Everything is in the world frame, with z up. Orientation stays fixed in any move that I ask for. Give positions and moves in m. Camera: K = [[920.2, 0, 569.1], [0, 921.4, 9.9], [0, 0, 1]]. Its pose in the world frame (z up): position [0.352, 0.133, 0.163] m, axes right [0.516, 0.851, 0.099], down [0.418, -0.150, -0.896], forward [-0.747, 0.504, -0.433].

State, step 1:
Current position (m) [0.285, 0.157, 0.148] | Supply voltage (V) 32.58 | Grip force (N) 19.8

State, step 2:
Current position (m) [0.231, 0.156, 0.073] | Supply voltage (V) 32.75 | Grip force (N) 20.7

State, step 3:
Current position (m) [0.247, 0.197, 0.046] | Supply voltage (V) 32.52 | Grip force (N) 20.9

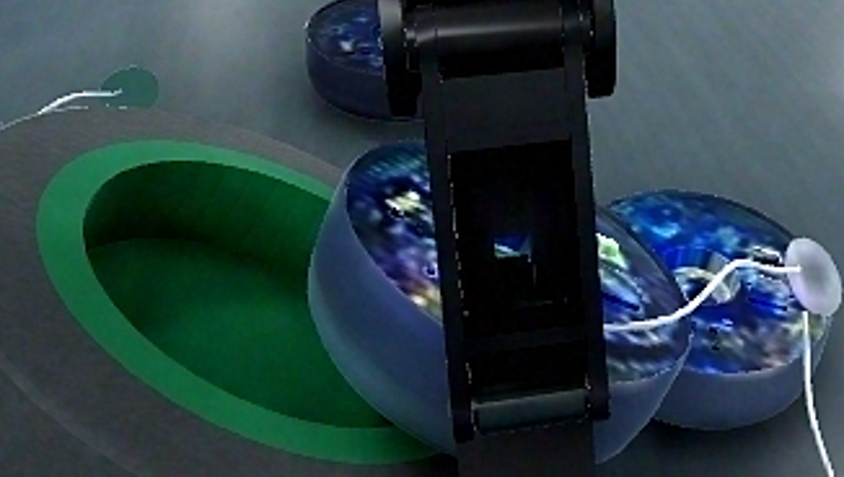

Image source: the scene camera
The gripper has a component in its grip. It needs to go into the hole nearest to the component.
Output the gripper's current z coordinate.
0.046
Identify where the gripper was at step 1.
[0.285, 0.157, 0.148]
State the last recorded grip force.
20.9 N
